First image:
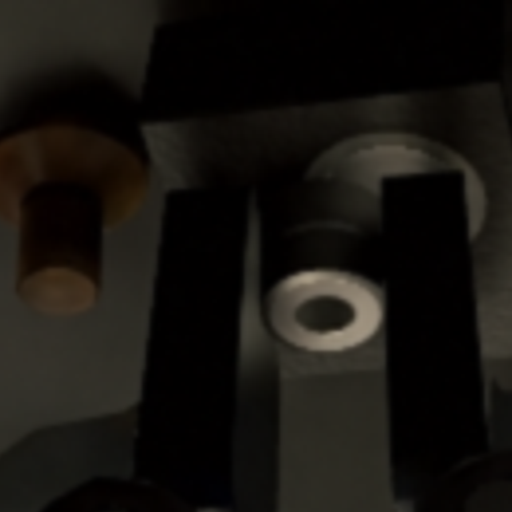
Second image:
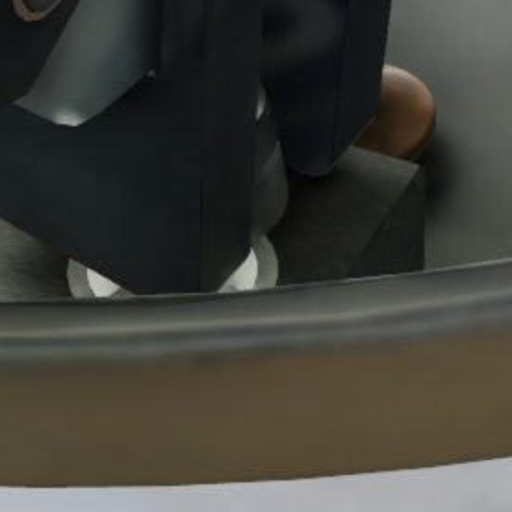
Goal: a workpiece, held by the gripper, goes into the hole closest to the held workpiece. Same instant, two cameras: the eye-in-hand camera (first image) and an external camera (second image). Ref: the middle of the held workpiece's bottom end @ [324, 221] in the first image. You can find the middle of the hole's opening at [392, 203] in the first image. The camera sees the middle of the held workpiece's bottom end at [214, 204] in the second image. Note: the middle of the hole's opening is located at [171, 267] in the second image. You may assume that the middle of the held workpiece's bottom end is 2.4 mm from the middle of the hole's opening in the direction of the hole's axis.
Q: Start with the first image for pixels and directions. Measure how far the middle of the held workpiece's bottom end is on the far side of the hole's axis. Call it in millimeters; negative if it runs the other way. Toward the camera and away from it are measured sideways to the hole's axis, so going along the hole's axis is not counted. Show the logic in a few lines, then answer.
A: The first image: leading end at [324, 221], hole at [392, 203]
The second image: leading end at [214, 204], hole at [171, 267]
Let g be the gap along the axis, d the offset away from the first image's camera, and s the offset to the right in the first image
s ≈ -5.5 mm
In the first image it looks 1.9 mm out along the axis: 0.68 g + 0.73 d + 0.02 s = 1.9
In the second image it looks 3.6 mm across the axis (right is positive): -0.69 d - 0.73 s = 3.6
Solving: g = 2.3 mm, d = 0.6 mm
=> 0.6
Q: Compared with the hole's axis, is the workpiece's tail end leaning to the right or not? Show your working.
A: Leading end at [324, 221]
10 mm back along its center line: [325, 313]
If it were straight, that would be at [315, 307]
The difference has a component of 10.8 px to the right
At about 12.52 px/mm, that's 10.8 / 12.52 = 0.9 mm
Its tail end leans asin(0.9 / 10) = 5° that way, so its leading end points to the left
=> Yes
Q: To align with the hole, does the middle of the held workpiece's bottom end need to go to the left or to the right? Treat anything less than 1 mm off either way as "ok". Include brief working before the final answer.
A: Leading end at [324, 221], hole at [392, 203]
Gap along the axis ≈ 2.4 mm
Pushed straight in, it lands at [326, 201]
Its miss has a component of 65.7 px to the left
Scale that way ≈ 11.97 px/mm
Offset = 65.7 / 11.97 = 5.5 mm
=> Right
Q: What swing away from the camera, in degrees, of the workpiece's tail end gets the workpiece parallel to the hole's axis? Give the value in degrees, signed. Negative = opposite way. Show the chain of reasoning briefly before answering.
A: Leading end at [324, 221]
10 mm back along its center line: [325, 313]
If it were straight, that would be at [315, 307]
The difference has a component of 6.3 px further from the camera
At about 8.73 px/mm, that's 6.3 / 8.73 = 0.7 mm
Its tail end leans asin(0.7 / 10) = 4° that way, so its leading end points nearer to the camera
=> -4
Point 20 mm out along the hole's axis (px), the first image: [378, 379]
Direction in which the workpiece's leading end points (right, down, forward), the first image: [0.00, -0.76, 0.65]
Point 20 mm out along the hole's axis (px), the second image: [154, 55]
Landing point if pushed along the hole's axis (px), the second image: [216, 228]
